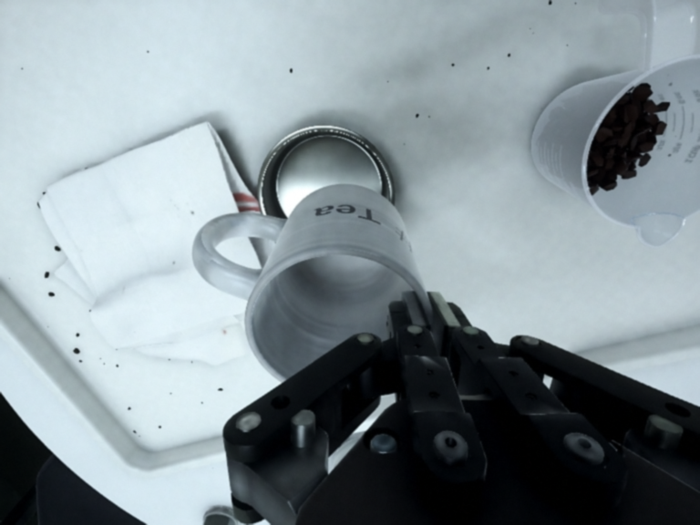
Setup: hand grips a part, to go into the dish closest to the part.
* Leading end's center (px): (345, 243)
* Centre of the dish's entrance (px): (325, 199)
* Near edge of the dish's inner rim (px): (340, 133)
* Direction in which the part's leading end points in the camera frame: [0.02, -0.46, 0.89]
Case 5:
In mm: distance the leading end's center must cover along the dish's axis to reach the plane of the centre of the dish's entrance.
Hard to tell from this far: roughly 19 to 45 mm. A closer look would settle it.
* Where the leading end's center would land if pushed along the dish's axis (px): (346, 230)
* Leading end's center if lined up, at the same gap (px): (321, 209)
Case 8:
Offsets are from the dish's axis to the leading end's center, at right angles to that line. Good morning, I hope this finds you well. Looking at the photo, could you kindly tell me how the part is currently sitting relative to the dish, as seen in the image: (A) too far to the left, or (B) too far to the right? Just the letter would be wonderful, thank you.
B
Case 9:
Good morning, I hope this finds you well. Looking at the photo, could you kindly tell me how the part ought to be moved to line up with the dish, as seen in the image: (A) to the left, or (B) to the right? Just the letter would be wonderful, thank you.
A
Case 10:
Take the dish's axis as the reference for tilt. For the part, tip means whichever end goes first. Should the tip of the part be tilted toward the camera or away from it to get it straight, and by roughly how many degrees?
Away from the camera, 2.5°
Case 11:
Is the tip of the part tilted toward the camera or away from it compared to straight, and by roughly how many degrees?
Toward the camera, 2.5°
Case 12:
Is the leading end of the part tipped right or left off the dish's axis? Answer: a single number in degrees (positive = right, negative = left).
-1.7
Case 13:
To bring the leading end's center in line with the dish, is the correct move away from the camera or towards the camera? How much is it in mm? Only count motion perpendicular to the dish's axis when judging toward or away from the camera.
Towards, 19.2 mm
